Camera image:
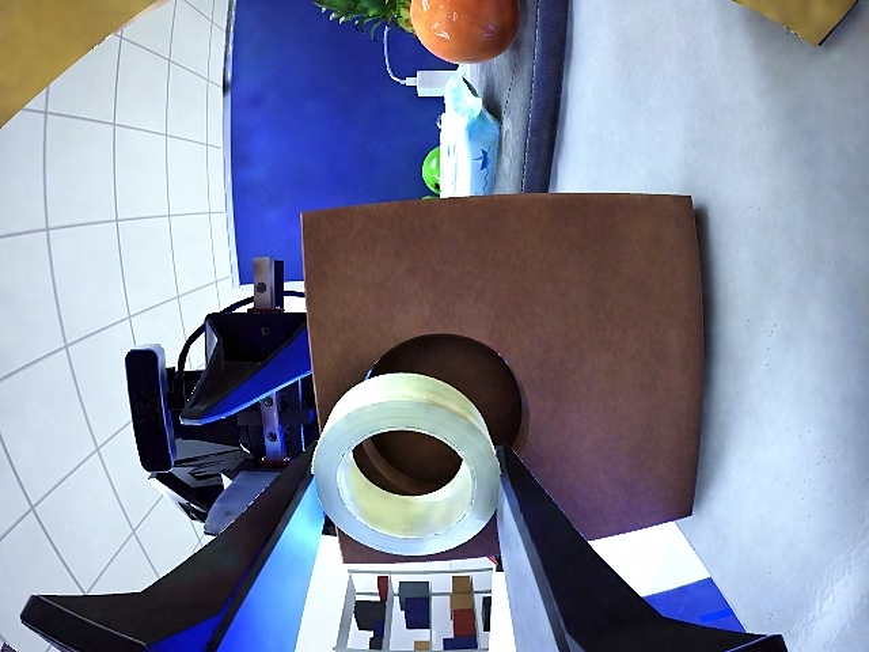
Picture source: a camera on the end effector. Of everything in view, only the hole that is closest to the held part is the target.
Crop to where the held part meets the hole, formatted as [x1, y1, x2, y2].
[200, 192, 660, 652]
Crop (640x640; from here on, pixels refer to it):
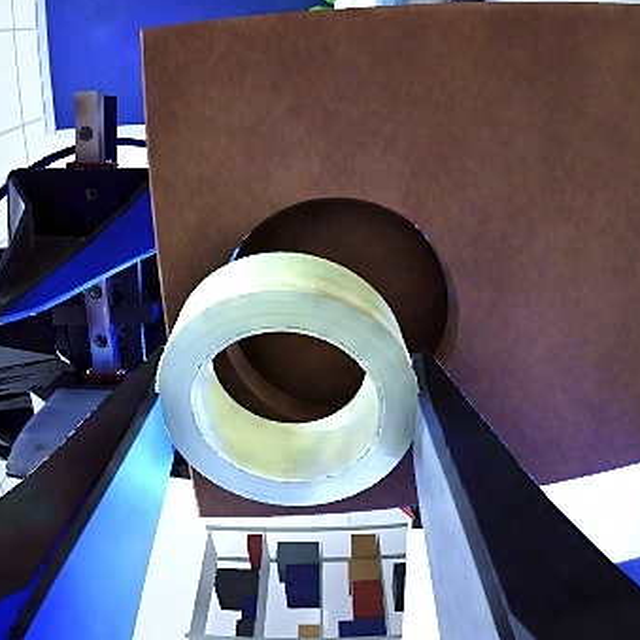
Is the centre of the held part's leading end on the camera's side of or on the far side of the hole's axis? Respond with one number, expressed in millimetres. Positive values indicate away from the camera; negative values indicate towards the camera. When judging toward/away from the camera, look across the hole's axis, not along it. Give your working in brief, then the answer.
Leading end at (289, 359), hole at (339, 319)
Gap along the axis ≈ 4.4 mm
Pushed straight in, it lands at (290, 352)
Its miss has a component of 35.9 px away from the camera
Scale that way ≈ 4.69 px/mm
Offset = 35.9 / 4.69 = 7.7 mm
=> 7.7
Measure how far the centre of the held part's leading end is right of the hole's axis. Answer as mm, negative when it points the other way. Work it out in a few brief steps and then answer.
Leading end at (289, 359), hole at (339, 319)
Gap along the axis ≈ 4.4 mm
Pushed straight in, it lands at (290, 352)
Its miss has a component of 47.4 px left
Scale that way ≈ 4.98 px/mm
Offset = 47.4 / 4.98 = 9.5 mm
=> -9.5
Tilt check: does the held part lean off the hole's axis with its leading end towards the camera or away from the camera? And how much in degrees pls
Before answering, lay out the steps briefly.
If it were straight, the held part would be seen about 20° from end-on
It's seen about 30° from end-on
Its back end leans 30 - 20 = 10° away from the camera, so its leading end points towards the camera
=> 10 deg towards
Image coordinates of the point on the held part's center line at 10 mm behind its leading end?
(286, 387)
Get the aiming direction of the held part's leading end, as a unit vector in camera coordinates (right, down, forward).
[-0.02, -0.23, 0.97]
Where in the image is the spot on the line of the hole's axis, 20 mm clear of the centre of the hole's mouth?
(342, 352)
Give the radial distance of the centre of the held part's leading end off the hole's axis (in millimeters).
12.2
